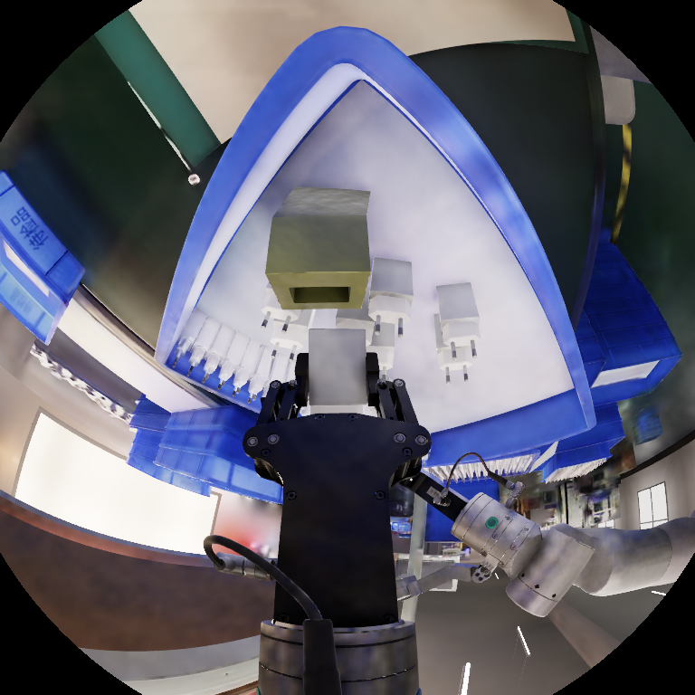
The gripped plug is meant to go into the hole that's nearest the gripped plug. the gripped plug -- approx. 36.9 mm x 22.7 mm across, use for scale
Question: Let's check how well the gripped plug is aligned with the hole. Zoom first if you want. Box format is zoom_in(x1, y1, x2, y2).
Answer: zoom_in(220, 250, 440, 470)
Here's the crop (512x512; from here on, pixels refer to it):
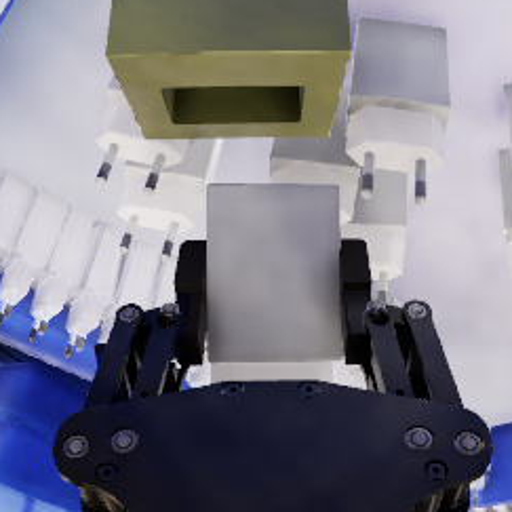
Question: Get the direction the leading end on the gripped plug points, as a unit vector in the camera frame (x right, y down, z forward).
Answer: [-0.01, -0.99, 0.11]
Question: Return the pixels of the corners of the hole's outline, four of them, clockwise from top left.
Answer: [159, 88], [305, 85], [300, 122], [172, 124]
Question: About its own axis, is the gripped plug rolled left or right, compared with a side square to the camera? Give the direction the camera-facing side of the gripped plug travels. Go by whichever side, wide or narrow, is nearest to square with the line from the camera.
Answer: Right
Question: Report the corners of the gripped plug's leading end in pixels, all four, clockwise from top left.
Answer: [206, 182], [340, 183], [325, 196], [206, 195]
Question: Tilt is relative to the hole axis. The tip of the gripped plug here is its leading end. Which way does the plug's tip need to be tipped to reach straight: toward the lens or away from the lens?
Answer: Away from the lens, by 7°.
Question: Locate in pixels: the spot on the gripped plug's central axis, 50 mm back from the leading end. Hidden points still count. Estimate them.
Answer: [272, 363]
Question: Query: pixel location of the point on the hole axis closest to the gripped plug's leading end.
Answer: [233, 190]
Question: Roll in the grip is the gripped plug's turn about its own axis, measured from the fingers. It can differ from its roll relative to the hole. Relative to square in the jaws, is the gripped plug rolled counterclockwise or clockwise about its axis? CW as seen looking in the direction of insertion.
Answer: Clockwise
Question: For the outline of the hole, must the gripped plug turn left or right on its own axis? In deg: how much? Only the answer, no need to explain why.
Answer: Left, 5 degrees
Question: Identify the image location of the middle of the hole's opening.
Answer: [234, 106]
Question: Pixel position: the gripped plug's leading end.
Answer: [270, 189]
